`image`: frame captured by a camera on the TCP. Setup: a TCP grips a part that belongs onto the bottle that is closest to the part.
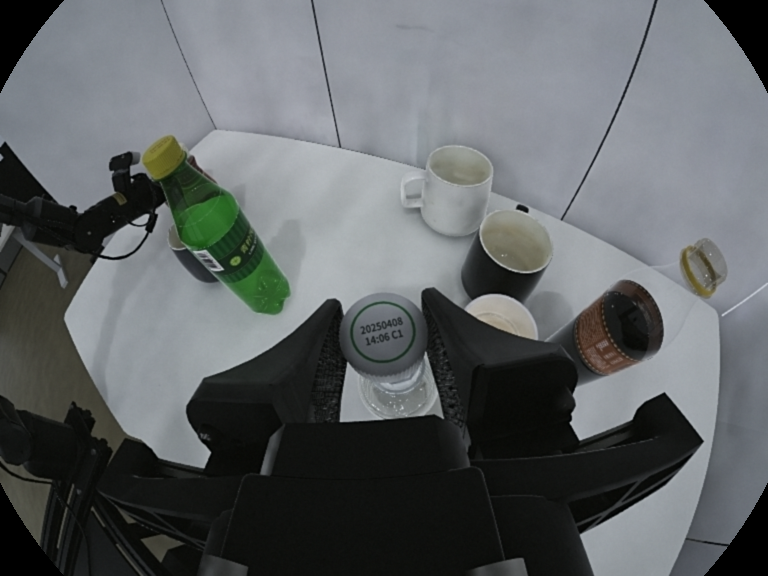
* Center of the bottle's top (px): (395, 359)
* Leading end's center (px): (385, 343)
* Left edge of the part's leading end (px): (345, 343)
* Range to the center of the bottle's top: 15.0 cm
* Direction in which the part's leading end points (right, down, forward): [0.07, 0.46, 0.89]
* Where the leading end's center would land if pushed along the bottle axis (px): (389, 364)
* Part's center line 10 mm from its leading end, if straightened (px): (383, 335)

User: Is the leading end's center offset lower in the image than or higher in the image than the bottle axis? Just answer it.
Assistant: Lower
